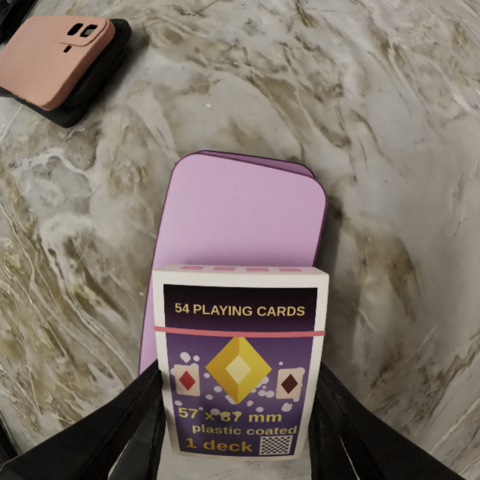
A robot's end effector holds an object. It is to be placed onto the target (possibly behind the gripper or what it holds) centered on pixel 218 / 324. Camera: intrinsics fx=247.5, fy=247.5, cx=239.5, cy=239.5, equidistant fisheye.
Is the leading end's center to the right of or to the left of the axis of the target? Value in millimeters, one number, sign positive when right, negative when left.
12.7

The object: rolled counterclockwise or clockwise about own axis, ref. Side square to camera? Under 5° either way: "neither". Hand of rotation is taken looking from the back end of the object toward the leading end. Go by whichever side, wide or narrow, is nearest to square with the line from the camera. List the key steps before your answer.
Across its leading end, its midline runs from x=173, y=360 to x=306, y=364
Square to the camera, that would run from x=173, y=358 to x=306, y=366
So it's rolled about 2° counterclockwise
Answer: neither

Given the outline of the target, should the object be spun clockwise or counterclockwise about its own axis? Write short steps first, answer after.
Across its leading end, its midline runs from x=173, y=360 to x=306, y=364
Matched to the target, that would run from x=173, y=349 to x=303, y=375
So it's rolled about 11° counterclockwise
Answer: clockwise

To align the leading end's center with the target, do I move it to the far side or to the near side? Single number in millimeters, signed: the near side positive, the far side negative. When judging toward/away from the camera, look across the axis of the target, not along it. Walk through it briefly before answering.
Leading end at x=239, y=365, target at x=218, y=324
Gap along the axis ≈ 5.6 mm
Pushed straight on, it lands at x=239, y=359
Its miss has a component of 30.9 px to the far side
Scale that way ≈ 1.95 px/mm
Offset = 30.9 / 1.95 = 15.8 mm
Answer: 15.8

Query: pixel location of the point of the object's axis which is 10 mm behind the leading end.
x=238, y=377

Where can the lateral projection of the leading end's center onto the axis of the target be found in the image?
x=216, y=328
